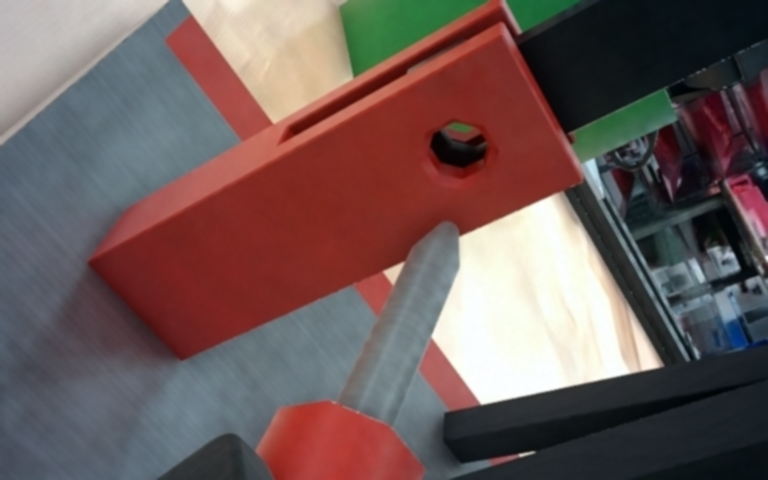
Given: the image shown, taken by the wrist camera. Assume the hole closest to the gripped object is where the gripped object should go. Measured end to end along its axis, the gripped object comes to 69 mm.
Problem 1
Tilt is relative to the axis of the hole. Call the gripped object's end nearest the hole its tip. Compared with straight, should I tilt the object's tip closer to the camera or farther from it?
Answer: Farther from the camera.

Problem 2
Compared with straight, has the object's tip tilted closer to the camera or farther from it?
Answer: Closer to the camera.

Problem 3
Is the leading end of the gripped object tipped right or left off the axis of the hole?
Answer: Right

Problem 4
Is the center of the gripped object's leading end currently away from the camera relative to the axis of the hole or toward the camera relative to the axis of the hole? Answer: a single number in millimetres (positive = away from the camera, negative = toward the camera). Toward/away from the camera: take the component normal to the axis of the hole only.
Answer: 5.7

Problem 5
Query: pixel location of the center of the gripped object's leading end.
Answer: (449, 228)

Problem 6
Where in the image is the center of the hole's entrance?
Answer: (458, 155)

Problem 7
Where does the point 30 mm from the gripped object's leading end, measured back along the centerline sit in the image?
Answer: (360, 425)

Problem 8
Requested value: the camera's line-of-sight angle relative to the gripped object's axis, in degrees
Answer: 43°

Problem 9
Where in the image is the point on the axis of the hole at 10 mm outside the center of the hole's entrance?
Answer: (455, 195)

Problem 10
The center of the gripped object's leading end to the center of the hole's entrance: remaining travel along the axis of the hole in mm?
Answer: 8.2 mm

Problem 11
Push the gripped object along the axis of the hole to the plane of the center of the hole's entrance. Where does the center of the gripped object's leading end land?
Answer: (452, 194)

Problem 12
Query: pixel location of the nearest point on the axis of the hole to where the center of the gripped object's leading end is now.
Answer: (455, 187)
